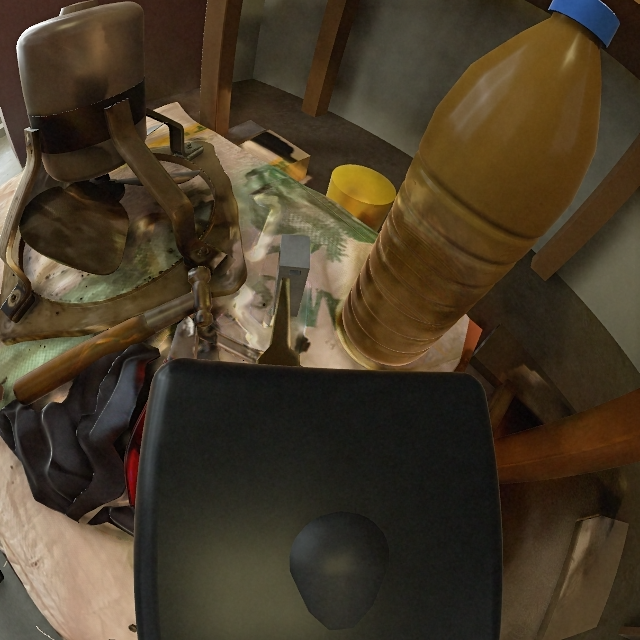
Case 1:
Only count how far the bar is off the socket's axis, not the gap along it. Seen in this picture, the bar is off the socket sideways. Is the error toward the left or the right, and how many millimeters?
Toward the left, 6.6 mm
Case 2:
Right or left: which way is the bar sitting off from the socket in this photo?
left
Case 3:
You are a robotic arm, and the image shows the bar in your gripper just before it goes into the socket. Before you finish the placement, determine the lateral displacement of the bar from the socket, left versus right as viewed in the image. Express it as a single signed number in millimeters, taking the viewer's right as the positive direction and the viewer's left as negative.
-6.6 mm
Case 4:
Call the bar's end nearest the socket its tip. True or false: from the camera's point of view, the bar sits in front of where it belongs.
True
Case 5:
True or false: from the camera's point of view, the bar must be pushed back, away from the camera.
True
